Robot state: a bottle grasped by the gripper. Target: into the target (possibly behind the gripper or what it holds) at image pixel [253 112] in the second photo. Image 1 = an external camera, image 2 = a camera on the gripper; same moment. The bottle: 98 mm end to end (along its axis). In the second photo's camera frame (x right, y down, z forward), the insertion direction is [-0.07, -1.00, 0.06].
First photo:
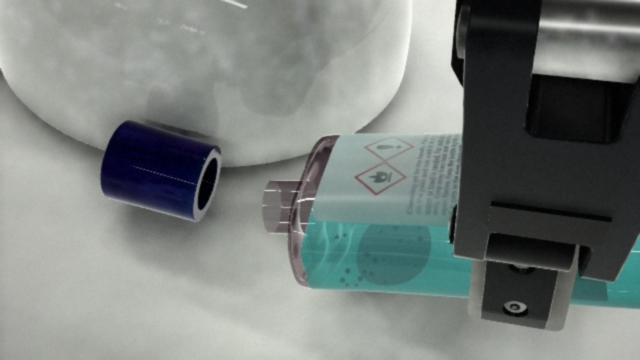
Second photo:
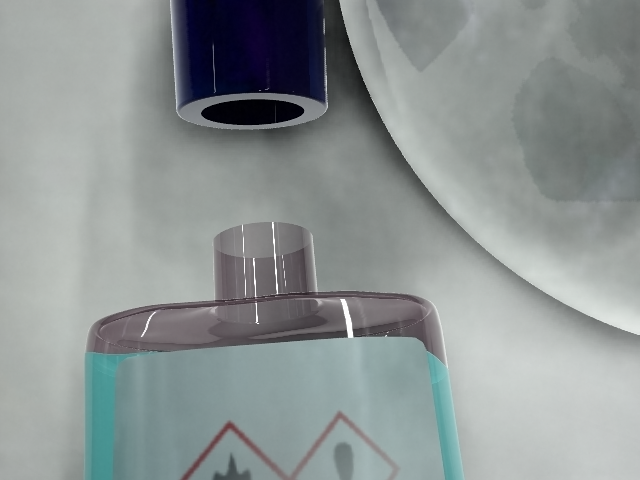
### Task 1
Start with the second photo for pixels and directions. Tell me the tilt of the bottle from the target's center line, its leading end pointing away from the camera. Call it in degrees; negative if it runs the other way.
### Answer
+17
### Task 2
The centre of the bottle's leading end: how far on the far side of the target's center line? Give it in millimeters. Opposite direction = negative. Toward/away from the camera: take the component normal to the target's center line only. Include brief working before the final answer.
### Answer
The second photo: leading end at (262, 241), target at (253, 112)
The first photo: leading end at (272, 206), target at (207, 183)
Let g be the gap along the axis, d the offset away from the second photo's camera, and s the offset to the right in the second photo
s ≈ 0.2 mm
In the second photo it looks 19.1 mm out along the axis: 0.97 g + 0.26 d = 19.1
In the first photo it looks 1.6 mm across the axis (down is positive): 0.7 d - 0.71 s = 1.6
Solving: g = 19.0 mm, d = 2.5 mm
=> +2.5
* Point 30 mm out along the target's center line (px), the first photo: (310, 210)
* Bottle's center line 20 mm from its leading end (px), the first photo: (341, 208)
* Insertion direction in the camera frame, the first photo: [-0.96, -0.25, 0.10]
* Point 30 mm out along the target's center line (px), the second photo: (266, 315)
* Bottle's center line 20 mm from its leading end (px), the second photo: (271, 374)
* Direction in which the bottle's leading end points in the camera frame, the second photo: [-0.09, -0.93, 0.35]
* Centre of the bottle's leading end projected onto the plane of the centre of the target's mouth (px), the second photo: (255, 116)
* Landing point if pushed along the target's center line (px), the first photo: (207, 189)
